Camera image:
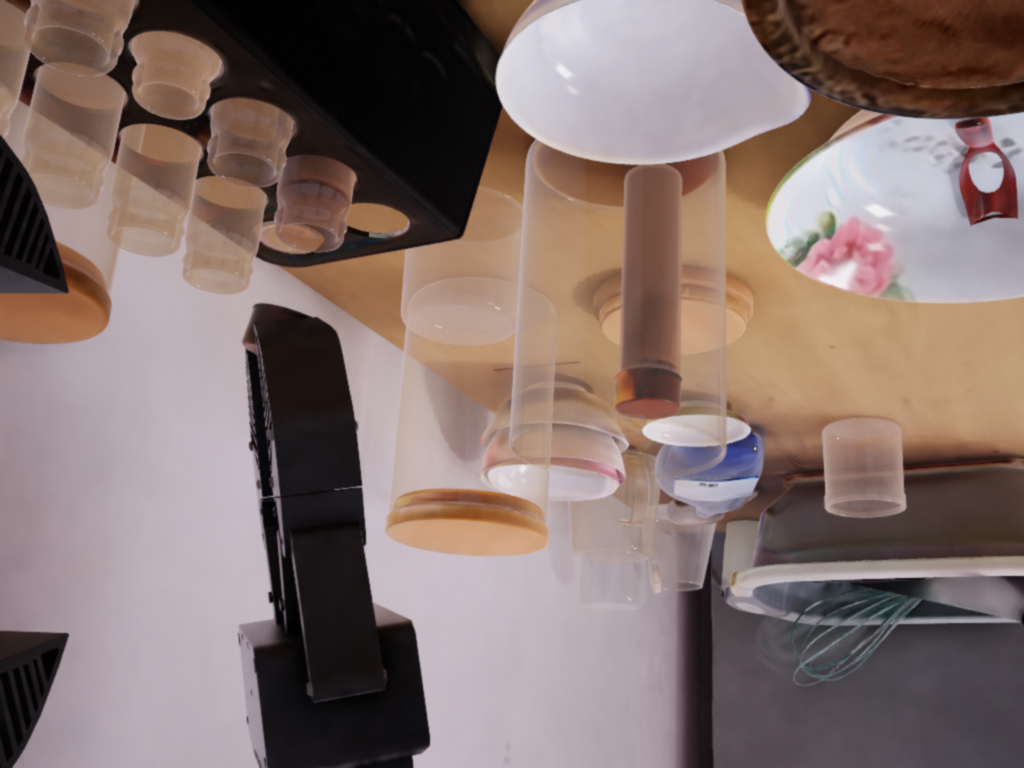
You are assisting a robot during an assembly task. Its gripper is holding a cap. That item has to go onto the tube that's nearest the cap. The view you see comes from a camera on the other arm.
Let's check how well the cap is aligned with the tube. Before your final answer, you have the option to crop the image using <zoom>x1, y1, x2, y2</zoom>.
<zoom>200, 170, 380, 350</zoom>
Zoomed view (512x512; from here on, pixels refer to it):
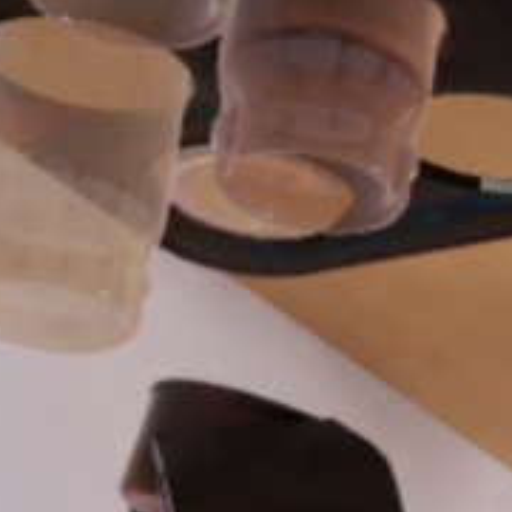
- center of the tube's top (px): (309, 193)
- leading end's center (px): (267, 425)
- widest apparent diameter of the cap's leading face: 244 px
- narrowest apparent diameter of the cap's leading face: 49 px
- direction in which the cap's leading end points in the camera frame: [0.28, -0.94, 0.21]
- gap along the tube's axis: 36 mm
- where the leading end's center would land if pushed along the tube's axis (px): (300, 177)
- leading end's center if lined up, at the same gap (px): (276, 438)
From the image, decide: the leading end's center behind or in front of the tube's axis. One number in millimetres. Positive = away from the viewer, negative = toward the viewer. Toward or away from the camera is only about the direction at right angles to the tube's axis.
-4
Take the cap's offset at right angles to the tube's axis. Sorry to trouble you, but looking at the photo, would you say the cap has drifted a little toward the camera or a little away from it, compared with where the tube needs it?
toward
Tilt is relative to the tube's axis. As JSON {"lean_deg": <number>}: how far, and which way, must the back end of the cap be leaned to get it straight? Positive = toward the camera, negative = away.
{"lean_deg": 10}
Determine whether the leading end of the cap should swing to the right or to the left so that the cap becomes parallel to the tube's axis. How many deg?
left, 11°
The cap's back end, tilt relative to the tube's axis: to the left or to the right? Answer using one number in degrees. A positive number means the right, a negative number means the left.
-11
